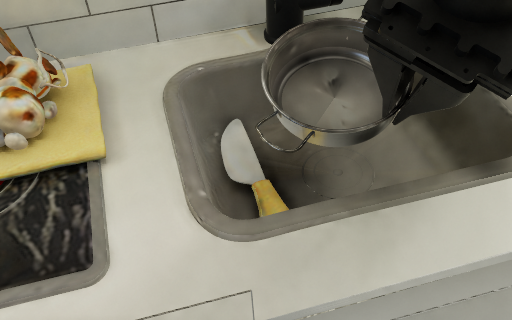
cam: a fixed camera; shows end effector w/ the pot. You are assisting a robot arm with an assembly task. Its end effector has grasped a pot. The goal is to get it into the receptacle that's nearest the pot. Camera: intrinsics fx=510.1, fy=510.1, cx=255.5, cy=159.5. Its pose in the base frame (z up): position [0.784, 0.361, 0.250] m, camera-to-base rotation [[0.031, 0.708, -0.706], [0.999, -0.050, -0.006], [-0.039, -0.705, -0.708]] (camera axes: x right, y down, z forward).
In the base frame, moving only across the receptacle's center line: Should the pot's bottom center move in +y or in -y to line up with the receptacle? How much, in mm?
5.8 mm +y
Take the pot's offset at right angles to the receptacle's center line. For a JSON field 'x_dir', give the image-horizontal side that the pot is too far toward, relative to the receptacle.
left
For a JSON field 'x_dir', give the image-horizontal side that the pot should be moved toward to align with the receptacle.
right
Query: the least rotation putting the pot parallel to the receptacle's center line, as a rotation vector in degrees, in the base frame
[-3, -12, 0]
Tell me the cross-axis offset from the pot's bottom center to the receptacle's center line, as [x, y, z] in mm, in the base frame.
[-3.6, 5.8, 0.0]
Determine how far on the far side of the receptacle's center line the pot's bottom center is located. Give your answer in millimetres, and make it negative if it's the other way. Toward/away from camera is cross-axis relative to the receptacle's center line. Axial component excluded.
-4.7
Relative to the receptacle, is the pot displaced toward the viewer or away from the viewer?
Toward the viewer
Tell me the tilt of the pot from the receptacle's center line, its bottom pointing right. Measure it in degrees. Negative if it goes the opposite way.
0
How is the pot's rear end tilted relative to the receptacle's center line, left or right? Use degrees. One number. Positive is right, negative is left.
0
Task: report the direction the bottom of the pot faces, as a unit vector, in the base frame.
[-0.21, 0.05, -0.98]
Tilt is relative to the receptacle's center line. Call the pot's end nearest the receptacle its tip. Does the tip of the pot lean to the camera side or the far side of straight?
It leans to the far side, by 13°.
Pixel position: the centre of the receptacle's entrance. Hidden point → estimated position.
(340, 105)
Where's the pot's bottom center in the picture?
(334, 99)
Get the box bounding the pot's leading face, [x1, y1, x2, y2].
[275, 55, 394, 147]
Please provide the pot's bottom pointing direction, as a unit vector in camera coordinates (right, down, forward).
[0.08, 0.53, 0.84]
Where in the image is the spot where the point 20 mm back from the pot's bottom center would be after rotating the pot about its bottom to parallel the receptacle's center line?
(336, 75)
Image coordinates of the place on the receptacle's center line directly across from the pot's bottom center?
(341, 95)
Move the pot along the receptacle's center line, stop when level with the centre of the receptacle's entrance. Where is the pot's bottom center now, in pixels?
(333, 108)
